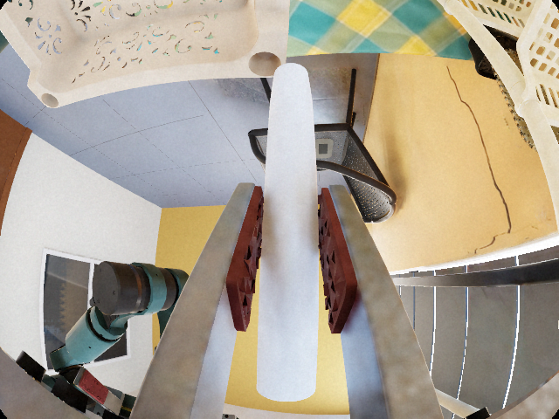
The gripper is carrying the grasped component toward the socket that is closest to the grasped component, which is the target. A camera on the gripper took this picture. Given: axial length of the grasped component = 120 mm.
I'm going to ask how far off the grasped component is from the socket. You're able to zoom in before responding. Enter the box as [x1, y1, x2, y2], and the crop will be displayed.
[210, 0, 400, 190]
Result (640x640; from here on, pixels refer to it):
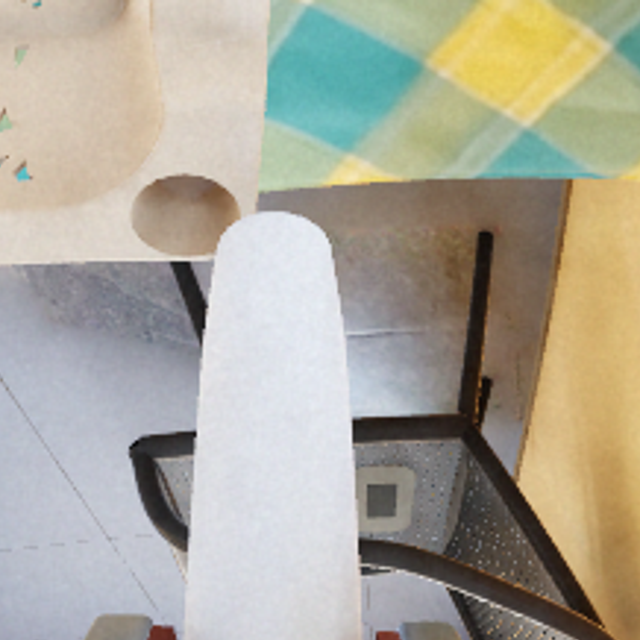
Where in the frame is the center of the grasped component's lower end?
[273, 253]
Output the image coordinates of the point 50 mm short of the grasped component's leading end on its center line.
[273, 584]
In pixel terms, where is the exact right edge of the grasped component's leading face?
[330, 257]
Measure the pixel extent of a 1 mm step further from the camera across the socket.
5.1
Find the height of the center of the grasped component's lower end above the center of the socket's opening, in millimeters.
14 mm
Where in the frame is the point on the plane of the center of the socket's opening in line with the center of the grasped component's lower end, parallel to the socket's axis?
[273, 195]
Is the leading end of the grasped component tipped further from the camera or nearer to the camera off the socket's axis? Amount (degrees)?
0°
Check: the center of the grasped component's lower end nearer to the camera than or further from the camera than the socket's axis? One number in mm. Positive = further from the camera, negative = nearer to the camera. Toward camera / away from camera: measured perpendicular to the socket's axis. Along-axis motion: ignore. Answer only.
-5
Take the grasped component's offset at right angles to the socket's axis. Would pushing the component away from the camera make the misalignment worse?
No
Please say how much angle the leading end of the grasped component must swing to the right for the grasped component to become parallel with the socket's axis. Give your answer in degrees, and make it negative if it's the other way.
0
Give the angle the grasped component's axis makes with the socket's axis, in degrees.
0°
